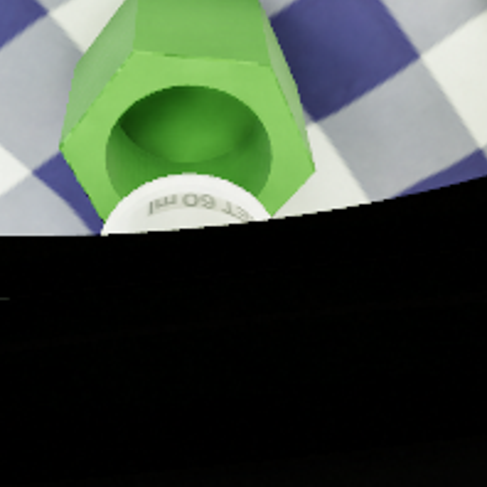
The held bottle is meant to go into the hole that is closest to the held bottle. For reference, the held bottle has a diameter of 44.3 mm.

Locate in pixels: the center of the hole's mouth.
(188, 159)

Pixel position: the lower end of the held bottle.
(189, 260)

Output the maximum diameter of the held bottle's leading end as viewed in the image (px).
184 px

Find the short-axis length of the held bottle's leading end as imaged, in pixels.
167 px

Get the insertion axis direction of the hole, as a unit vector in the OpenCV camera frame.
[-0.01, -0.67, 0.75]

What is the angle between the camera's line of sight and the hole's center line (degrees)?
31°

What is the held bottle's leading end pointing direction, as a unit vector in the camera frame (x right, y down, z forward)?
[-0.01, -0.49, 0.87]

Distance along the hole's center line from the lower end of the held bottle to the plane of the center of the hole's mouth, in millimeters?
39.0 mm

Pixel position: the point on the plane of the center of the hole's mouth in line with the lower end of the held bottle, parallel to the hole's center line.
(187, 174)

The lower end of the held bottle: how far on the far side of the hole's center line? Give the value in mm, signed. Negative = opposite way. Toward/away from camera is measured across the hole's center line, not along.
4.8

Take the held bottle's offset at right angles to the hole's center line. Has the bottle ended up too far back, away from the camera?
Yes

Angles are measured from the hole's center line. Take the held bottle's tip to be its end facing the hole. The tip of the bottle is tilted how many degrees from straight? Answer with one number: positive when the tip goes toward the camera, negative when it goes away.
-13°

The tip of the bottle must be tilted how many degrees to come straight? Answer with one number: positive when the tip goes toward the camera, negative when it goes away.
+13°
